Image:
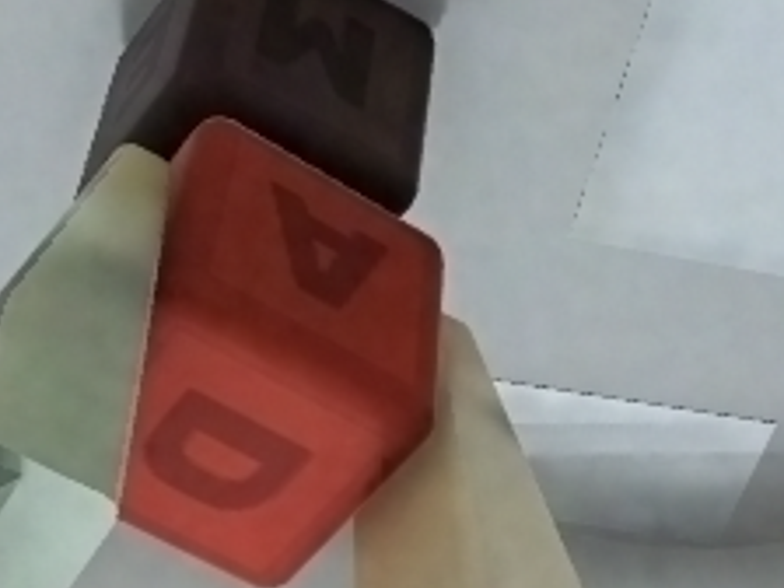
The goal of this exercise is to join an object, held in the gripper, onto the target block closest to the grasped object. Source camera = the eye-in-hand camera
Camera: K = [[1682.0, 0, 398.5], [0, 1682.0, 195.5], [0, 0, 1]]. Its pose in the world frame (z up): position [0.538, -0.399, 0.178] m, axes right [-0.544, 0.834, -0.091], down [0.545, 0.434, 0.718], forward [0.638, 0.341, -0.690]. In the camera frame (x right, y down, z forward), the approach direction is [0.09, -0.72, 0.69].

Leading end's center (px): (261, 261)
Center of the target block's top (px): (237, 219)
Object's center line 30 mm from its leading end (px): (227, 430)
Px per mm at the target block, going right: 8.0
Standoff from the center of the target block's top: 0.006 m
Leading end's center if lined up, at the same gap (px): (229, 257)
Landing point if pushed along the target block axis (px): (268, 224)
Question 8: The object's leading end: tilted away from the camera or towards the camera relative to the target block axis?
Away
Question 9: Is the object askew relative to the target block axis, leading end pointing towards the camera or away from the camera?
Away
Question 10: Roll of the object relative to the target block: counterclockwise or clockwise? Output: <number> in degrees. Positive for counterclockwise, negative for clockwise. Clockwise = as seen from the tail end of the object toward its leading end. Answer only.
-1
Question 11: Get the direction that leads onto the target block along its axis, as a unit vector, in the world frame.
[0.00, 0.00, -1.00]
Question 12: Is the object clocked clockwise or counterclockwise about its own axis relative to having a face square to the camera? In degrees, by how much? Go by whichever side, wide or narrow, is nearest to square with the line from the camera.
Clockwise, 23°
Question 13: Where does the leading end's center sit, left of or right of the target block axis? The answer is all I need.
Right
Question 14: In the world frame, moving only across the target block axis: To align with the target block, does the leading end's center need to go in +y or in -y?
-y
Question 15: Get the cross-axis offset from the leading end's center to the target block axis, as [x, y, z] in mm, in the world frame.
[1.7, -3.5, 0.0]
